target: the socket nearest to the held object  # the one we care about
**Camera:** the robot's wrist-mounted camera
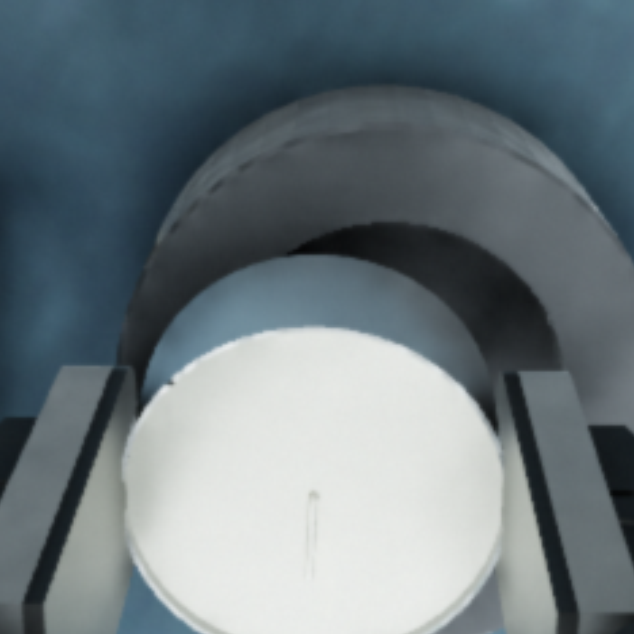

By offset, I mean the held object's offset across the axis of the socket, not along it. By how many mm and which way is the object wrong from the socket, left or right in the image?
8 mm left
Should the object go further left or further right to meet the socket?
right
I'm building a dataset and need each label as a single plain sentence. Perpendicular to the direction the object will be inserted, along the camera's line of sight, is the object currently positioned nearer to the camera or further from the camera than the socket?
It is positioned nearer to the camera.
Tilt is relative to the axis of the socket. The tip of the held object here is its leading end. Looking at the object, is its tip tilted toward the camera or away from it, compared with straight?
toward
